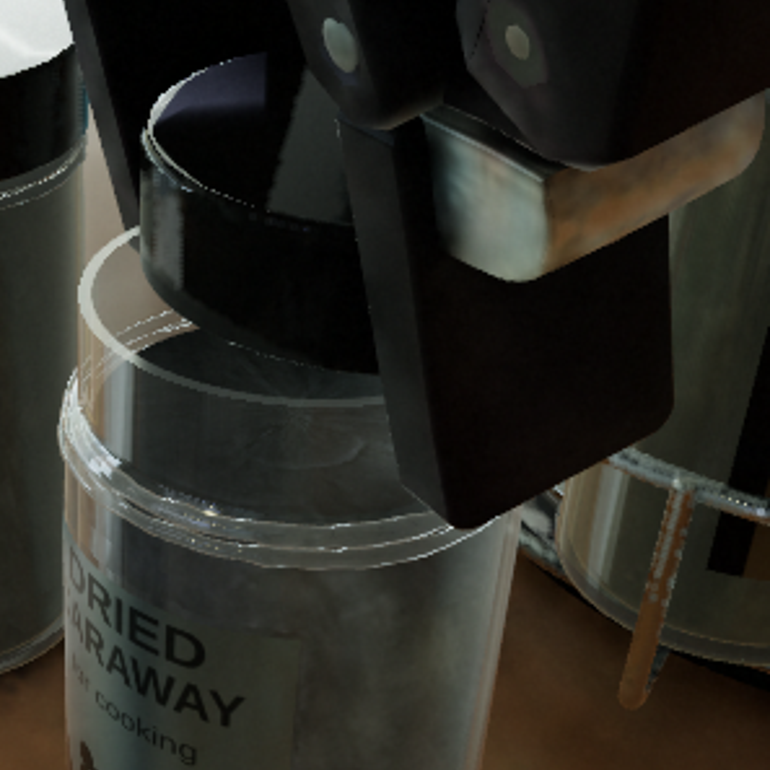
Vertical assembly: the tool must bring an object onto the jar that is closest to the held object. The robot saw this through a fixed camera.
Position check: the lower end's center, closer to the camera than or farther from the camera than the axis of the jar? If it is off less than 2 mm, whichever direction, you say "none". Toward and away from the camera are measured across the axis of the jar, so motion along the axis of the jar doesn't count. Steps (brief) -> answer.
Lower end at [386, 254], jar at [302, 291]
Gap along the axis ≈ 1.8 mm
Pushed straight on, it lands at [384, 272]
Its miss has a component of 23.5 px farther from the camera
Scale that way ≈ 5.06 px/mm
Offset = 23.5 / 5.06 = 4.6 mm
Final answer: Farther
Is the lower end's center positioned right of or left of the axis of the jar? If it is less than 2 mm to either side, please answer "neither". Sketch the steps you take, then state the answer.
Lower end at [386, 254], jar at [302, 291]
Gap along the axis ≈ 1.8 mm
Pushed straight on, it lands at [384, 272]
Its miss has a component of 80.7 px right
Scale that way ≈ 11.41 px/mm
Offset = 80.7 / 11.41 = 7.1 mm
Final answer: Right
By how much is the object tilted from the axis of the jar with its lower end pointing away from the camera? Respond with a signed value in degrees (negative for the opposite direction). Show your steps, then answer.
Lower end at [386, 254]
10 mm back along its center line: [395, 150]
If it were straight, that would be at [396, 150]
The difference has a component of 0.2 px closer to the camera
At about 4.5 px/mm, that's 0.2 / 4.5 = 0.0 mm
Its rear end leans asin(0.0 / 10) = 0° that way
Final answer: 0
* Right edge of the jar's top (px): [538, 305]
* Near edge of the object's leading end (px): [381, 377]
